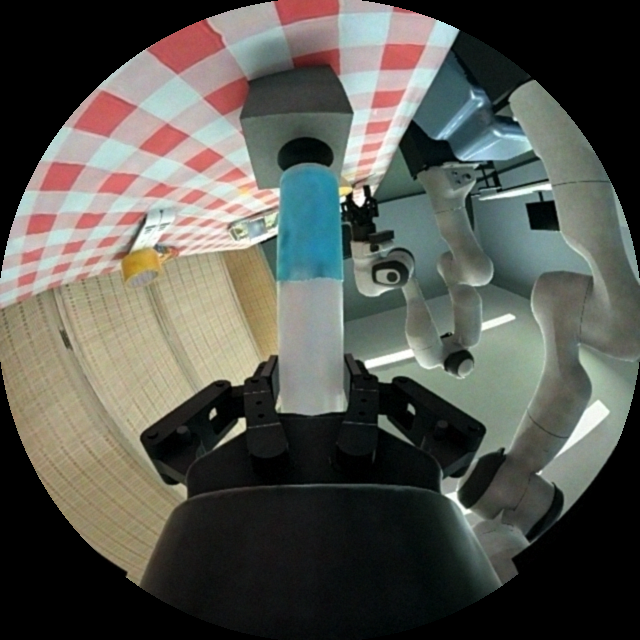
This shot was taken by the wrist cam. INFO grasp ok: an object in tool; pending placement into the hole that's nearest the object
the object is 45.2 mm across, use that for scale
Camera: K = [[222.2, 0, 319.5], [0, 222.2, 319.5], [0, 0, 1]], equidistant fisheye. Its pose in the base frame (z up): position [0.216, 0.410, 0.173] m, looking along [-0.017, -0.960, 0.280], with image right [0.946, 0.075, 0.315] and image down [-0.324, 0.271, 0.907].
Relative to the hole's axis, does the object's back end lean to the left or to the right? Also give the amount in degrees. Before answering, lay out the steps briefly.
Leading end at [309, 178]
50 mm back along its center line: [309, 234]
If it were straight, that would be at [313, 230]
The difference has a component of 4.2 px to the left
At about 1.45 px/mm, that's 4.2 / 1.45 = 2.9 mm
Its back end leans asin(2.9 / 50) = 3° that way, so its leading end points to the right
Answer: Left, 3°

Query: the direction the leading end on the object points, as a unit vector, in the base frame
[0.31, -0.27, -0.91]

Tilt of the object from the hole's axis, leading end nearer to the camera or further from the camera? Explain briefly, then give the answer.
If it were straight, the object would be seen about 47° from end-on
It's seen about 54° from end-on
Its back end leans 54 - 47 = 7° further from the camera, so its leading end points nearer to the camera
Answer: Nearer

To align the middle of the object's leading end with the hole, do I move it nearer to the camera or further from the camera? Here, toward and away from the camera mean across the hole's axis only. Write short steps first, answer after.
Leading end at [309, 178], hole at [305, 158]
Gap along the axis ≈ 19.4 mm
Pushed straight in, it lands at [308, 162]
Its miss has a component of 4.3 px further from the camera
Scale that way ≈ 0.84 px/mm
Offset = 4.3 / 0.84 = 5.1 mm
Answer: Nearer

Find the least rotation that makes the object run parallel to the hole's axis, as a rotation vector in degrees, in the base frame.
[-7, 3, -3]
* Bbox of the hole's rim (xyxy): [277, 137, 333, 176]
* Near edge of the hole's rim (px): [303, 137]
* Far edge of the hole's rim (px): [306, 176]
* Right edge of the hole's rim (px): [334, 157]
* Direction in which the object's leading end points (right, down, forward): [-0.02, -1.00, 0.00]
